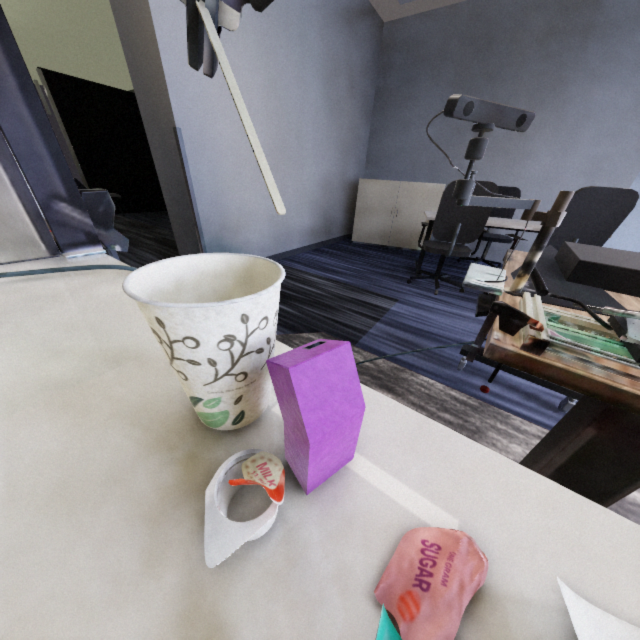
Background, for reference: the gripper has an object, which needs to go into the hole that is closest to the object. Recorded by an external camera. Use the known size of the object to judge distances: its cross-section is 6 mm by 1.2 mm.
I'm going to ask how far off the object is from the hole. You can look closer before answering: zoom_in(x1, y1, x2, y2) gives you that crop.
zoom_in(130, 70, 430, 370)
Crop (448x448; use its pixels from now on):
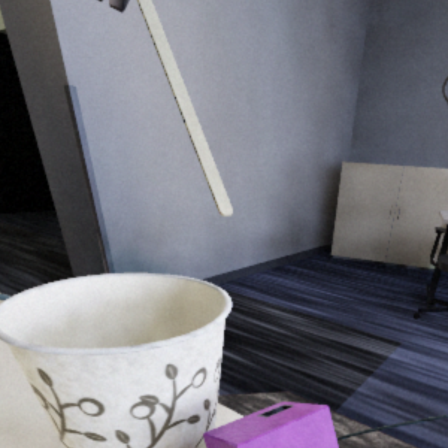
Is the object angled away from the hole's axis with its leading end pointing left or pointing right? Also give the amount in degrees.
right, 6 degrees
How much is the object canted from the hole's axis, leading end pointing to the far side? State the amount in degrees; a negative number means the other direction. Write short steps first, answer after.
If it were straight, the object would be seen about 108° from end-on
It's seen about 117° from end-on
Its rear end leans 117 - 108 = 9° to the far side, so its leading end points to the near side
Answer: -9
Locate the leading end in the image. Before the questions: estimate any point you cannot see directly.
(227,215)
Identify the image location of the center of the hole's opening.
(276,410)
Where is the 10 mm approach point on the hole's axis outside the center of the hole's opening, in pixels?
(269,387)
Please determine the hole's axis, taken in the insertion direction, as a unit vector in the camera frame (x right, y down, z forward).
[0.25, 0.96, 0.13]
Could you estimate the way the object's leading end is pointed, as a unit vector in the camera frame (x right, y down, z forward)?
[0.36, 0.93, -0.03]
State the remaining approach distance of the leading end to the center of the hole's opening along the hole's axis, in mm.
79.0 mm
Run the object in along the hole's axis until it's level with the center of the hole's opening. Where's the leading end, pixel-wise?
(278,409)
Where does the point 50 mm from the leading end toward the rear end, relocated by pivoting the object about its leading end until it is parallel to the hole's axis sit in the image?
(191,76)
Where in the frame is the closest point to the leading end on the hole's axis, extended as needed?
(224,215)
